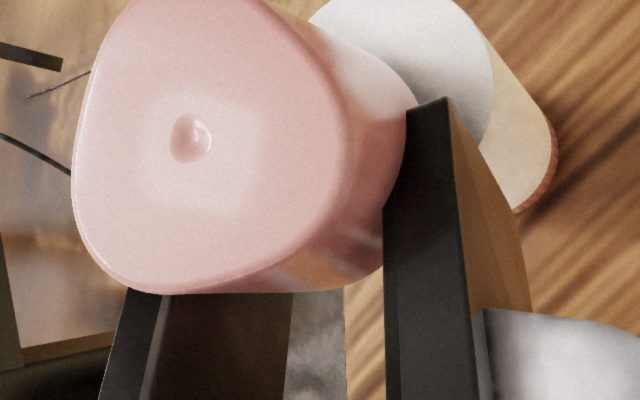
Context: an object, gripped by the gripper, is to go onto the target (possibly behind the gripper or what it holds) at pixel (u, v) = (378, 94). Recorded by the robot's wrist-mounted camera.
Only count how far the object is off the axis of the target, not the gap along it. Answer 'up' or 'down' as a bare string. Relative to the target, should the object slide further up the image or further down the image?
up

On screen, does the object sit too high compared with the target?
No

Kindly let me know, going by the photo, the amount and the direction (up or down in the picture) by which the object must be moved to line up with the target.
Up, 10 mm

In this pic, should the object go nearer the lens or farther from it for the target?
Nearer
